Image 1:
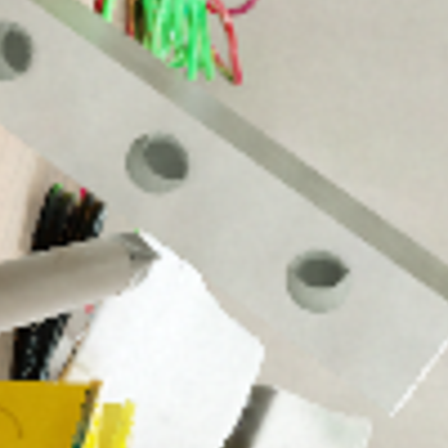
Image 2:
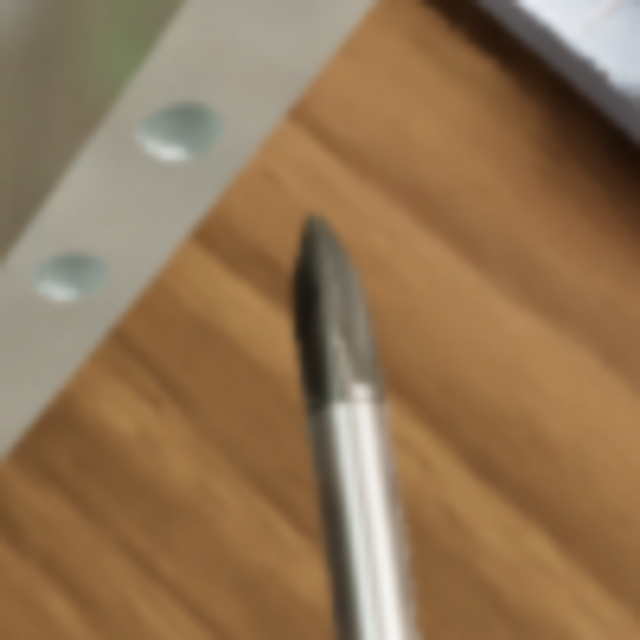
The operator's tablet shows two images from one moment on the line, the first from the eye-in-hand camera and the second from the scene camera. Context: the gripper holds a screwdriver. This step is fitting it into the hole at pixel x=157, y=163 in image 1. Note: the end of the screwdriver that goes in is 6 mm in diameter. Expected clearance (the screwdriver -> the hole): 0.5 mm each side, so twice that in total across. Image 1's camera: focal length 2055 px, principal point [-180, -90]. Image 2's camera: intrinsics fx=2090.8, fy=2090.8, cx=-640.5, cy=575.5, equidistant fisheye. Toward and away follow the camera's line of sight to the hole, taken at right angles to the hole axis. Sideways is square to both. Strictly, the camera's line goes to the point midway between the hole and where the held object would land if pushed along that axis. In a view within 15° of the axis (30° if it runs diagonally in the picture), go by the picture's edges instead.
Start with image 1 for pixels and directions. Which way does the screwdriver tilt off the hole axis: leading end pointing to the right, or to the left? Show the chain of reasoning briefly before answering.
Leading end at [153, 254]
30 mm back along its center line: [48, 282]
If it were straight, that would be at [122, 293]
The difference has a component of 75.4 px to the left
At about 10.89 px/mm, that's 75.4 / 10.89 = 6.9 mm
Its back end leans asin(6.9 / 30) = 13° that way, so its leading end points to the right
Answer: right

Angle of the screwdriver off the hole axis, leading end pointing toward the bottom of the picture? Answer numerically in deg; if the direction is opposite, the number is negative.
1

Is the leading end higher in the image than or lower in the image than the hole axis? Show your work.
Leading end at [153, 254], hole at [157, 163]
Gap along the axis ≈ 10.2 mm
Pushed straight in, it lands at [162, 243]
Its miss has a component of 79.9 px toward the bottom of the picture
Scale that way ≈ 9.11 px/mm
Offset = 79.9 / 9.11 = 8.8 mm
Answer: lower
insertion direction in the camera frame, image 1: [0.25, 0.04, 0.97]
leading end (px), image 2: [313, 216]
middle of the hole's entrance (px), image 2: [181, 131]
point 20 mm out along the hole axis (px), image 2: [219, 354]
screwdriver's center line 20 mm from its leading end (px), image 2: [356, 481]
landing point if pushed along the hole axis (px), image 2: [290, 106]
